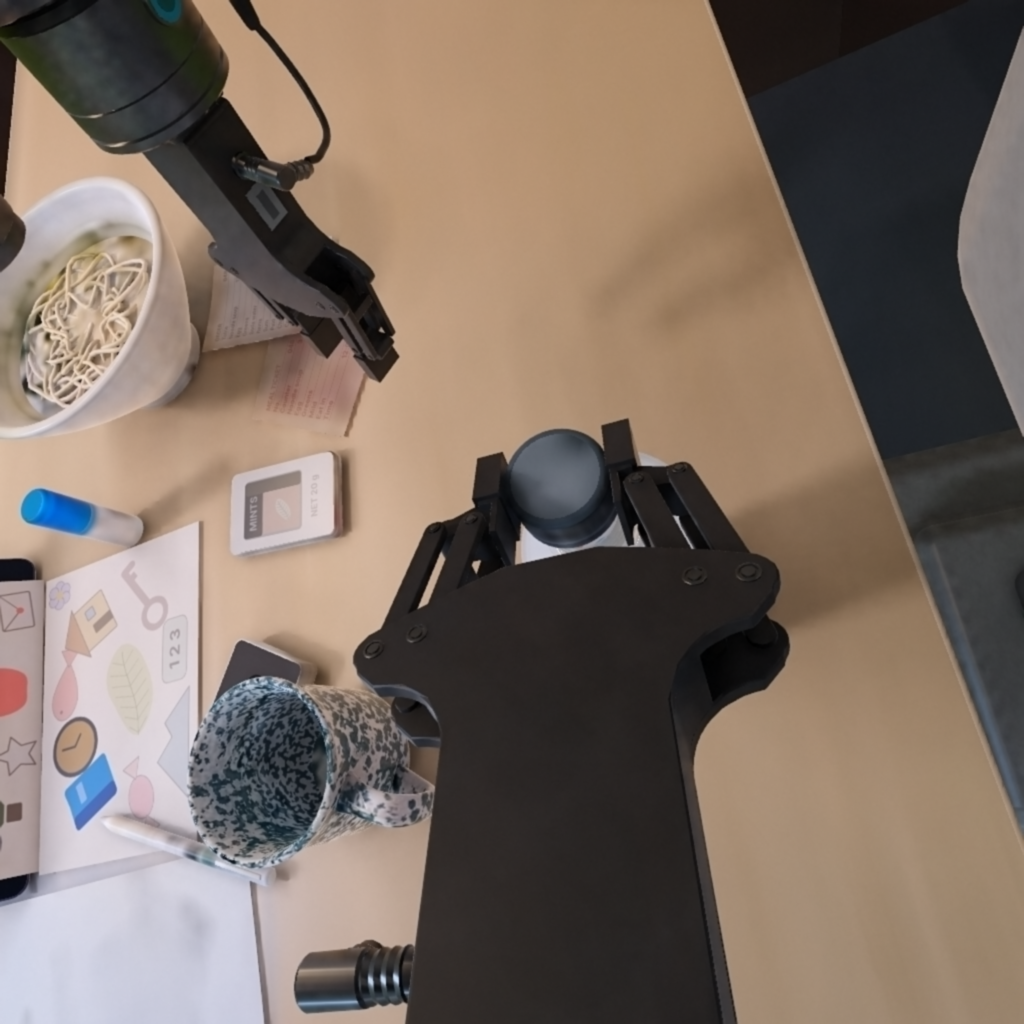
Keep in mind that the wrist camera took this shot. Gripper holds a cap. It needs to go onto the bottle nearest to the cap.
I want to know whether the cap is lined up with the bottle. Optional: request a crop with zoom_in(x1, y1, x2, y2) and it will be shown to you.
zoom_in(500, 420, 650, 570)
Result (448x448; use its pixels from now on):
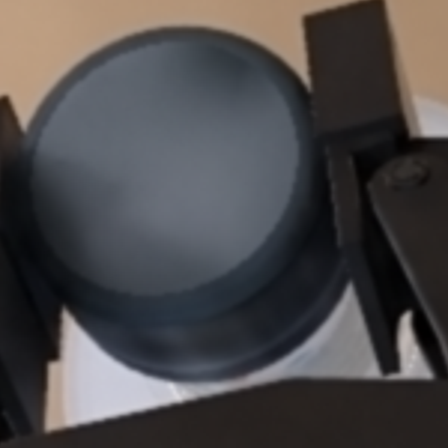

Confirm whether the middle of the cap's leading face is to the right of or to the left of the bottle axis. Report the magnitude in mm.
1.2 mm left

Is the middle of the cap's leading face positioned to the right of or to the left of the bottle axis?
Left

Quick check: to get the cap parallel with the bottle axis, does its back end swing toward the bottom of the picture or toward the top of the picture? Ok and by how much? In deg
5.9° down

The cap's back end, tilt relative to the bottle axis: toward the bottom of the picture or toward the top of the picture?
Up

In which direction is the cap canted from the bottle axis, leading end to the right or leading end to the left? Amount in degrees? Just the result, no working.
2.5° left

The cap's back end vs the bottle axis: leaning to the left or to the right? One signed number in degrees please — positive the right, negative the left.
2.5

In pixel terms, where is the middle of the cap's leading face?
(208, 237)

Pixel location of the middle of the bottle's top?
(239, 274)

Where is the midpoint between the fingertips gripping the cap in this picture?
(177, 136)

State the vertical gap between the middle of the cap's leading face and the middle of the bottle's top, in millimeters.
6.9

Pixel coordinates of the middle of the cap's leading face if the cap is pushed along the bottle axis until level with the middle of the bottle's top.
(227, 255)

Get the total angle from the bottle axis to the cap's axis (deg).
6.4
